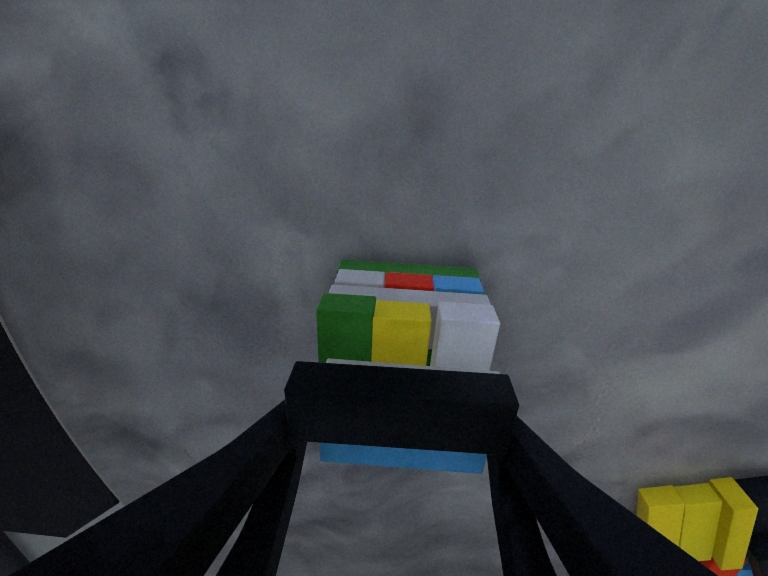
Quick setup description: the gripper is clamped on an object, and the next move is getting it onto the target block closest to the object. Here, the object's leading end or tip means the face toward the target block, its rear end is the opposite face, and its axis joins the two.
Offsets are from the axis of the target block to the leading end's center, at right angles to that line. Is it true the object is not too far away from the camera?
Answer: No

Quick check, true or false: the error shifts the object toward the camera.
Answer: False
